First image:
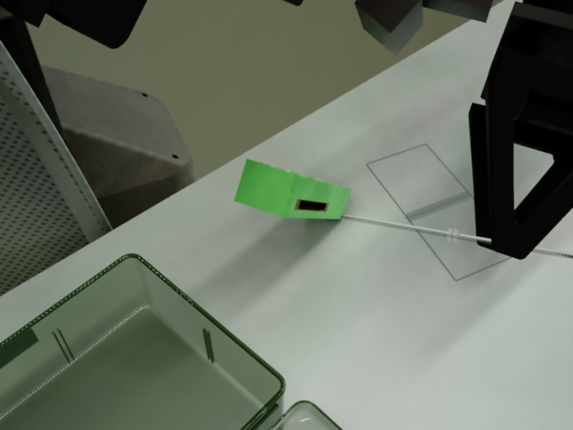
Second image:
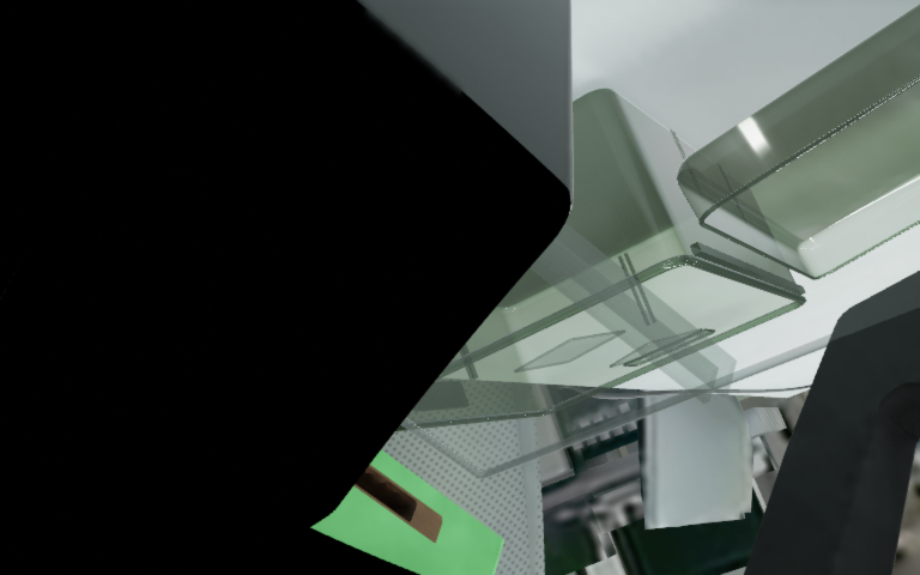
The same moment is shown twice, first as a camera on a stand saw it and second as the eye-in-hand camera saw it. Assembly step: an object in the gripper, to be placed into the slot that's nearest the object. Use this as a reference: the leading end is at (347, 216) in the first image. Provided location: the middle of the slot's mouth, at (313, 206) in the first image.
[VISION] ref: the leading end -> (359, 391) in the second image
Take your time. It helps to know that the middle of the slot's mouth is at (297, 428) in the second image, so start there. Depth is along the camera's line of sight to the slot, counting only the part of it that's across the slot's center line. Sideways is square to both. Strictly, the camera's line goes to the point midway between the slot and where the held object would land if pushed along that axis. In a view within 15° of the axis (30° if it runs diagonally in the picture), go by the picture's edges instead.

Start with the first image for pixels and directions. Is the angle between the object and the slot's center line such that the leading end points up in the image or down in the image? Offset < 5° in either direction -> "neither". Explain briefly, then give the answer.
Leading end at (347, 216)
50 mm back along its center line: (444, 233)
If it were straight, that would be at (441, 247)
The difference has a component of 14.8 px up in the image
At about 2.0 px/mm, that's 14.8 / 2.0 = 7.4 mm
Its rear end leans asin(7.4 / 50) = 9° that way, so its leading end points down in the image
Final answer: down

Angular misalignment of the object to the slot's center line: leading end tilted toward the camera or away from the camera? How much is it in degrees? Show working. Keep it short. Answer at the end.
If it were straight, the object would be seen about 79° from end-on
It's seen about 83° from end-on
Its rear end leans 83 - 79 = 4° away from the camera, so its leading end points toward the camera
Final answer: toward, 4°

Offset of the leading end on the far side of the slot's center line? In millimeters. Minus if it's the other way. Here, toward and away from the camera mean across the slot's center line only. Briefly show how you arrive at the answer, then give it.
The first image: leading end at (347, 216), slot at (313, 206)
The second image: leading end at (359, 391), slot at (297, 428)
Let g be the gap along the axis, d the offset away from the first image's camera, and s the offset downward in the first image
s ≈ -0.3 mm
In the first image it looks 18.6 mm out along the axis: 0.97 g + 0.25 d = 18.6
In the second image it looks 0.3 mm across the axis (down is positive): -0.92 d - 0.39 s = 0.3
Solving: g = 19.2 mm, d = -0.2 mm
Final answer: -0.2

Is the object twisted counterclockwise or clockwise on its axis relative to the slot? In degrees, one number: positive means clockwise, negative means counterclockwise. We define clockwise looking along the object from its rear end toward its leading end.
0
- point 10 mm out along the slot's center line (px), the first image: (330, 211)
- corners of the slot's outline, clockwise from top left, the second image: (175, 327), (417, 501), (409, 522), (161, 346)
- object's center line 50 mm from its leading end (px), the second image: (545, 273)
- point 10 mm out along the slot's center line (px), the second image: (328, 409)
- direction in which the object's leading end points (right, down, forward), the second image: [-0.52, 0.36, 0.78]
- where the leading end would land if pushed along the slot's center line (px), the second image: (297, 430)
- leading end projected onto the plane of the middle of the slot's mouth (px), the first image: (313, 205)

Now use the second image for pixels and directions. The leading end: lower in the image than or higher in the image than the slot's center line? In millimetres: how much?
lower, 0.3 mm
